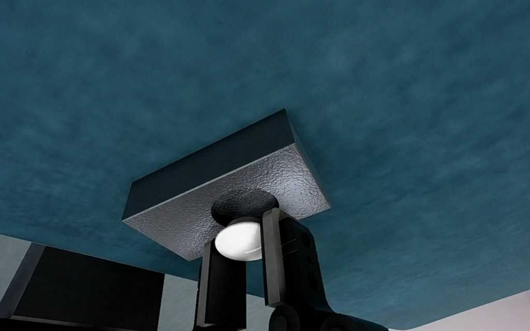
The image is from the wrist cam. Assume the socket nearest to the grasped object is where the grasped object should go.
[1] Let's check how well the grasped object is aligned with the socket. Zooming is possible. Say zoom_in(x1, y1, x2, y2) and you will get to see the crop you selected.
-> zoom_in(190, 150, 320, 280)
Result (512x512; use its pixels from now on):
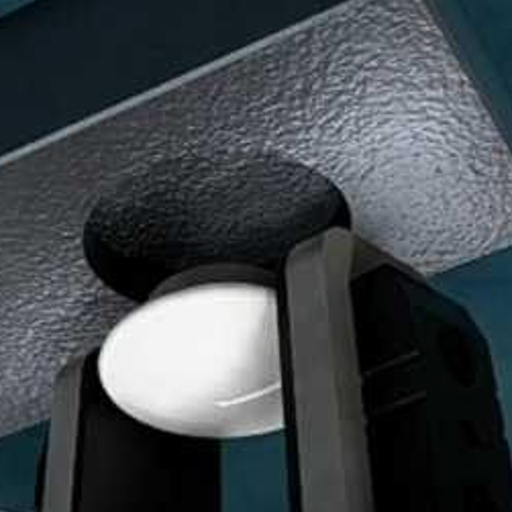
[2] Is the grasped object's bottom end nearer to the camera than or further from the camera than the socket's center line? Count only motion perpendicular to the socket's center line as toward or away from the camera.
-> Further
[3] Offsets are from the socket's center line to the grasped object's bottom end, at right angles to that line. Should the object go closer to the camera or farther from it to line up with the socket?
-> Closer
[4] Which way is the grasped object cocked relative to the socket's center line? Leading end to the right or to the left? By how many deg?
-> Right, 3°
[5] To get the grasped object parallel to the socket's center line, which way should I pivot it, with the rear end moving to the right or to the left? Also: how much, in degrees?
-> Right, 3°
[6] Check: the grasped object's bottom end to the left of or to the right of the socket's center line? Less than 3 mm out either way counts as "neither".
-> neither
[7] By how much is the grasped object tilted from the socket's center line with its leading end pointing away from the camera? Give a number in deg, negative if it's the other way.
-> 3
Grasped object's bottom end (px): (225,314)
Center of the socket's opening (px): (219,238)
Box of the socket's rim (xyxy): [82, 150, 350, 313]
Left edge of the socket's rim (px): (83,252)
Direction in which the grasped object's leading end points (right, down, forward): [-0.06, -0.66, 0.75]
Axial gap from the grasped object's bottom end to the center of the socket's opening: 9 mm
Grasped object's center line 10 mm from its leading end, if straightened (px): (232,391)
